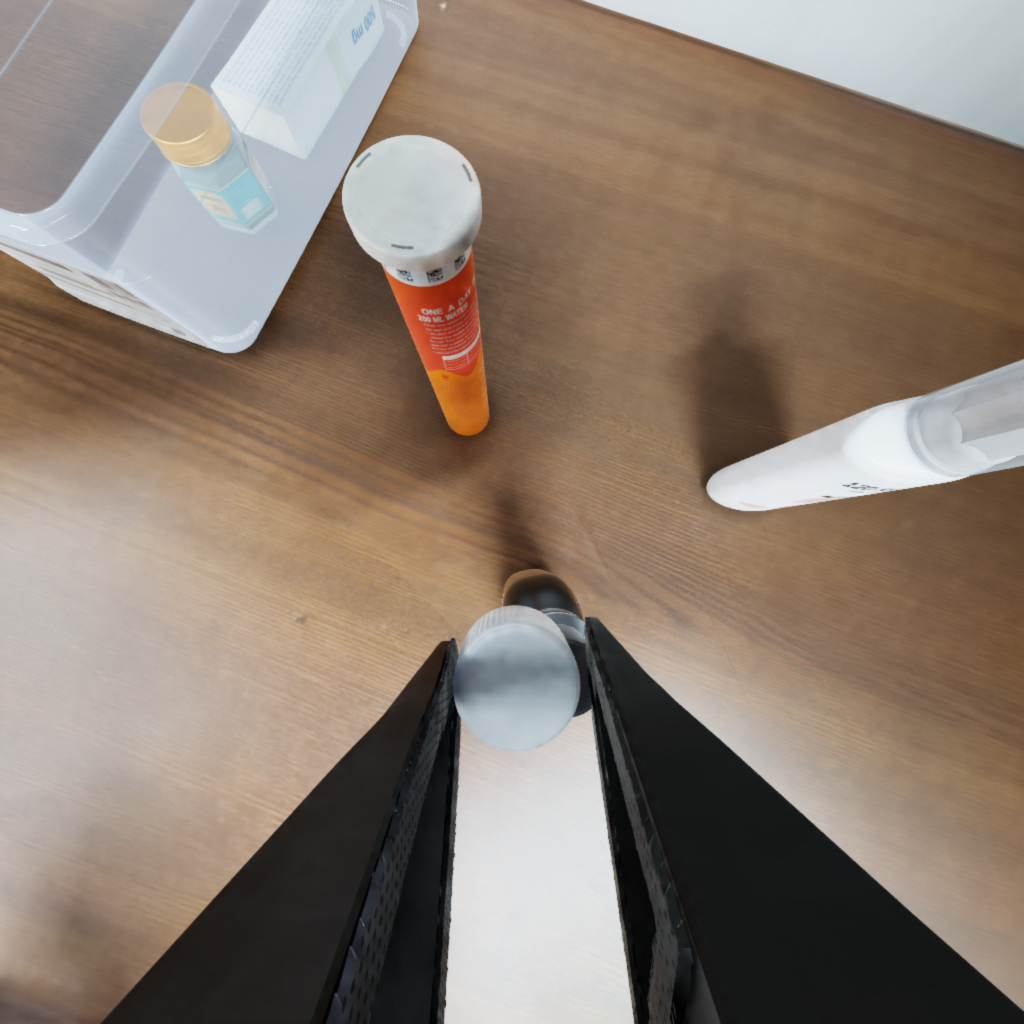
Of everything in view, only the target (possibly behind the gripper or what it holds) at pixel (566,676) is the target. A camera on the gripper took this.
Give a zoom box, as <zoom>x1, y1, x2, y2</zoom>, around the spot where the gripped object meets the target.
<zoom>360, 450, 680, 770</zoom>
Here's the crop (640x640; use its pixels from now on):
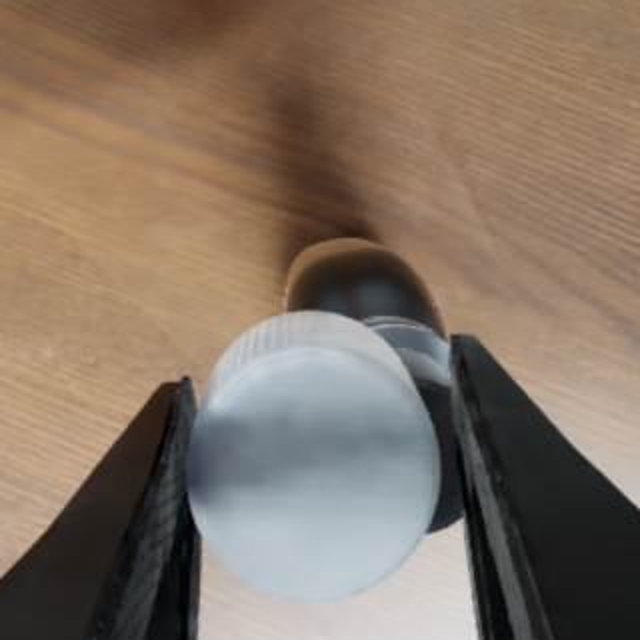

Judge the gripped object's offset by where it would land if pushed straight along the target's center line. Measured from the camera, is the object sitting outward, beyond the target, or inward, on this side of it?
Inward

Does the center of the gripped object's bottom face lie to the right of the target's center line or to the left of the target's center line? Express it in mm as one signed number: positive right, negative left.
-12.3

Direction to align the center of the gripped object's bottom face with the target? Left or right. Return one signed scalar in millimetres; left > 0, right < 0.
-12.3

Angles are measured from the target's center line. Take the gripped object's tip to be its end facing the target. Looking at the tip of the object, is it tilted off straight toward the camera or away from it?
Toward

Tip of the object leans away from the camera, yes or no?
No

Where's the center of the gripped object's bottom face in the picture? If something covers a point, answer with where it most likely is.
(309, 420)

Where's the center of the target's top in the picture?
(413, 452)

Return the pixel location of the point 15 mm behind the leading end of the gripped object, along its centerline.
(313, 471)

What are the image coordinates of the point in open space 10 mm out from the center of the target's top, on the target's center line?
(427, 480)

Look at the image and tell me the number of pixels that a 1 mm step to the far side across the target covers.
7.4

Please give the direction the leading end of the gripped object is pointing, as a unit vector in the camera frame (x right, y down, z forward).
[-0.02, 0.04, 1.00]

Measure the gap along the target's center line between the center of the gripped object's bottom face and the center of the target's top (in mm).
3.2 mm

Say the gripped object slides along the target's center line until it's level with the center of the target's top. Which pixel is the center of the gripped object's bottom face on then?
(308, 413)

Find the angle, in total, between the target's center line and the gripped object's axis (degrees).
5°
